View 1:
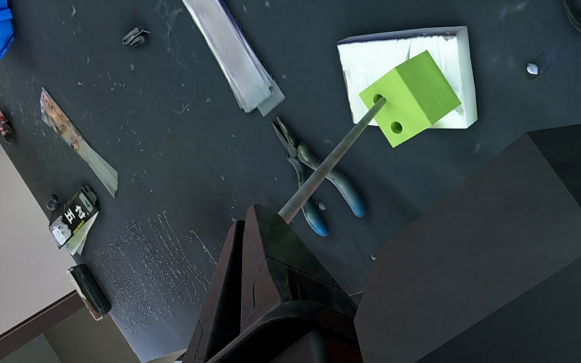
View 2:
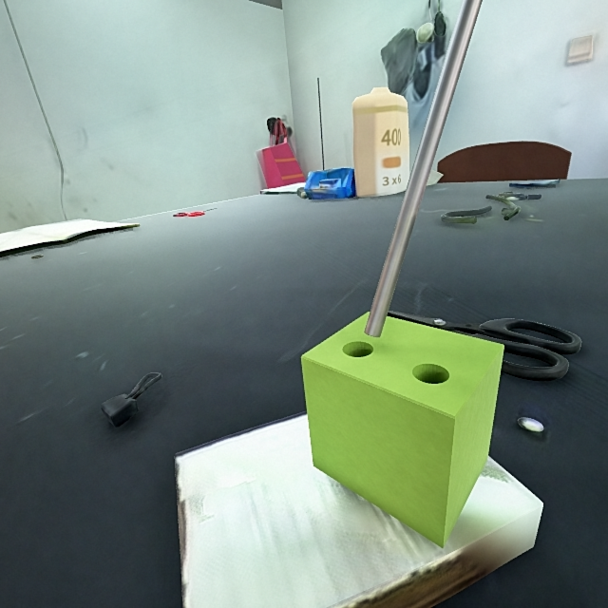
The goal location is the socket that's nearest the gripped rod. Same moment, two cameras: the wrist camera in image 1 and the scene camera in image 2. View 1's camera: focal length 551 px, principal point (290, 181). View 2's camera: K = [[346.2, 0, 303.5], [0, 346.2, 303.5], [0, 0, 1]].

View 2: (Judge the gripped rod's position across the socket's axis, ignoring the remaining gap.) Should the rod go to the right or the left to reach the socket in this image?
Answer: The left
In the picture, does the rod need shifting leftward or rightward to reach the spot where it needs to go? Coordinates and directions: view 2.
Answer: It needs shifting leftward.
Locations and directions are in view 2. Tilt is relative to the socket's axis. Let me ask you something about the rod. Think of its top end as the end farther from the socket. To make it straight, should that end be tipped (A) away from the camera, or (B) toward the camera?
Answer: B
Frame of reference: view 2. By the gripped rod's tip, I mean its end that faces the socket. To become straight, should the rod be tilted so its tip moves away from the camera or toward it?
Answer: It should be tilted so its tip moves away from the camera.
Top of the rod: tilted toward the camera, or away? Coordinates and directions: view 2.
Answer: Away
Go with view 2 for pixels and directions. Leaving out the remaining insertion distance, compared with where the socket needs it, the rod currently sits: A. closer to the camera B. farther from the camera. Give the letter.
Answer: B
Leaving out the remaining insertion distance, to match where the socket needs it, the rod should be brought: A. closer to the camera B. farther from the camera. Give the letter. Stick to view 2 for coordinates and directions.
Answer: A
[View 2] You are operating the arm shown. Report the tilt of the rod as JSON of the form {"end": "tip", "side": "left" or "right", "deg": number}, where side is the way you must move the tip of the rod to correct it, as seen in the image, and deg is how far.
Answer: {"end": "tip", "side": "right", "deg": 18}
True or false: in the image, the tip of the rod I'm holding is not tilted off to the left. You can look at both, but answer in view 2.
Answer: False
